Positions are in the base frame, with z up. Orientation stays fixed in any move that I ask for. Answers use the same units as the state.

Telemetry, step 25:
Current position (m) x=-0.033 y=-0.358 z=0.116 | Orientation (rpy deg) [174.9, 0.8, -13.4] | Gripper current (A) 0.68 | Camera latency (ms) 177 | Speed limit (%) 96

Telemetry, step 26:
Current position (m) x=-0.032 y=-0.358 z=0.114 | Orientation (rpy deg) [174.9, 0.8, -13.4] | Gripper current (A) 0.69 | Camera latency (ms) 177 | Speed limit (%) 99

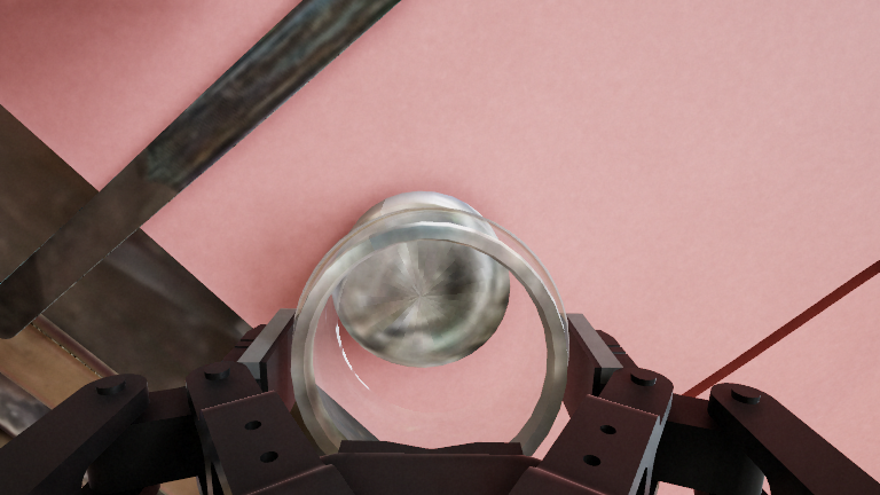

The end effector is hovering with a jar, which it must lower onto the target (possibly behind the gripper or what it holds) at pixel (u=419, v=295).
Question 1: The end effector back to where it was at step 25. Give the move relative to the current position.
x=-0.001 y=0.000 z=0.002

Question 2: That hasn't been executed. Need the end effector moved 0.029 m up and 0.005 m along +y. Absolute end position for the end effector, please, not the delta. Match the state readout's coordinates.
x=-0.032 y=-0.353 z=0.143
